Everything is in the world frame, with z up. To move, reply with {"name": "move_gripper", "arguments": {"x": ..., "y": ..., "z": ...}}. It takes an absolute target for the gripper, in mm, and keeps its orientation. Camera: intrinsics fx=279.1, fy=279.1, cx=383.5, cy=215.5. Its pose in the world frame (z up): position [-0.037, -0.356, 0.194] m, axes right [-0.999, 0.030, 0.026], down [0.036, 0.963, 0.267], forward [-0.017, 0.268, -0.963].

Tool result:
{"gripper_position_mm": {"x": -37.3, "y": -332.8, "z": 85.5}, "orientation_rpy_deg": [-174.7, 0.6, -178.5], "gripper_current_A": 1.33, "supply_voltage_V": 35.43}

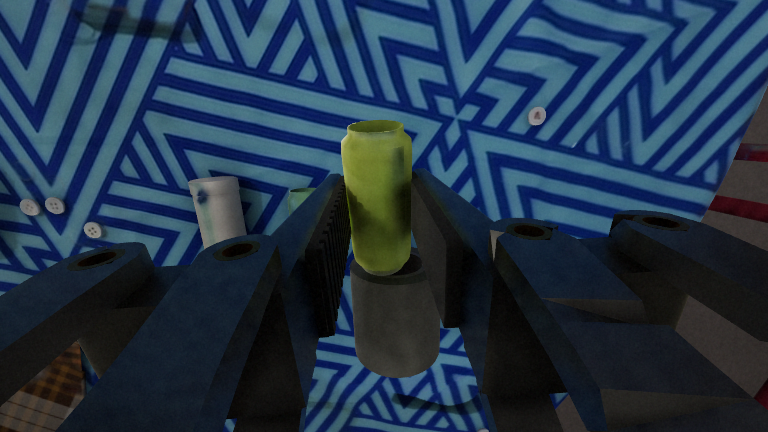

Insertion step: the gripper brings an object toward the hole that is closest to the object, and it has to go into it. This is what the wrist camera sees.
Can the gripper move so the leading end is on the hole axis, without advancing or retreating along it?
{"name": "move_gripper", "arguments": {"x": -43.1, "y": -332.8, "z": 78.6}}
